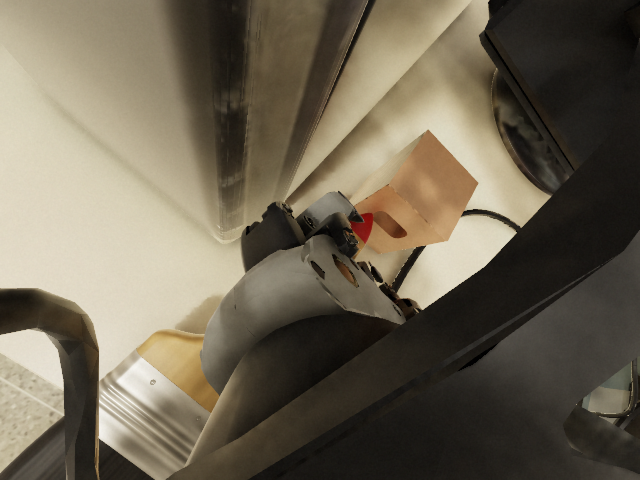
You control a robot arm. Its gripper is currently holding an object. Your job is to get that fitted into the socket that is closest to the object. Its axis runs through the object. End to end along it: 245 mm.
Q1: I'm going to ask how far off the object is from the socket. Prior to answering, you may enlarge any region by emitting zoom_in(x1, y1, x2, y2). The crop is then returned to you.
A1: zoom_in(300, 160, 430, 290)
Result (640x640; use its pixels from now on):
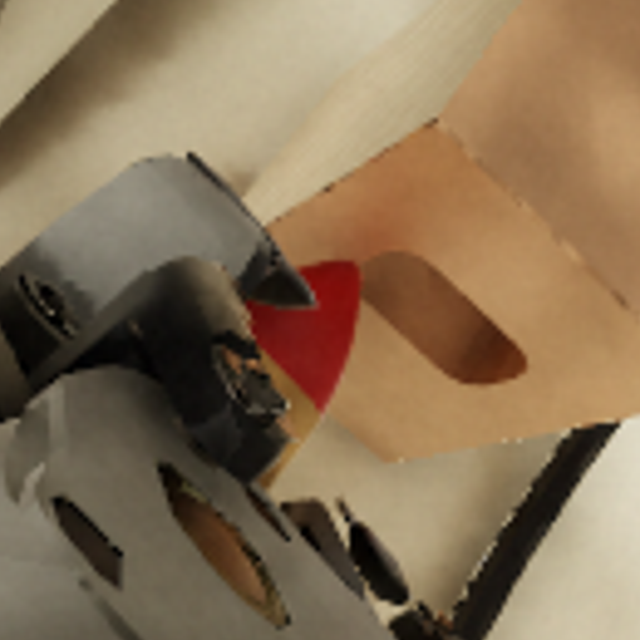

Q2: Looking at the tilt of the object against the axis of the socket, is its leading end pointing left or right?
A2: right

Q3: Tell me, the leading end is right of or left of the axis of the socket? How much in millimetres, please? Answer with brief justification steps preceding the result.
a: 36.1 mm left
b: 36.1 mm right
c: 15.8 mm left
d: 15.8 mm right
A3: Leading end at x=351, y=265, socket at x=436, y=321
Gap along the axis ≈ 0.9 mm
Pushed straight in, it lands at x=354, y=261
Its miss has a component of 101.3 px left
Scale that way ≈ 6.42 px/mm
Offset = 101.3 / 6.42 = 15.8 mm
Answer: c

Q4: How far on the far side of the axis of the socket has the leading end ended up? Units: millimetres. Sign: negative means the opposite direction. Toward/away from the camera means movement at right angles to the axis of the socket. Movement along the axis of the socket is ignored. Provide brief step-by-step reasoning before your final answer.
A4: Leading end at x=351, y=265, socket at x=436, y=321
Gap along the axis ≈ 0.9 mm
Pushed straight in, it lands at x=354, y=261
Its miss has a component of 5.8 px closer to the camera
Scale that way ≈ 3.42 px/mm
Offset = 5.8 / 3.42 = 1.7 mm
Answer: -1.7

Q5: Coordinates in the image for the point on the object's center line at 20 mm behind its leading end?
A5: x=277, y=352

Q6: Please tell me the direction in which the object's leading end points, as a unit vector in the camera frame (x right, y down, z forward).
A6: [0.64, -0.69, 0.33]
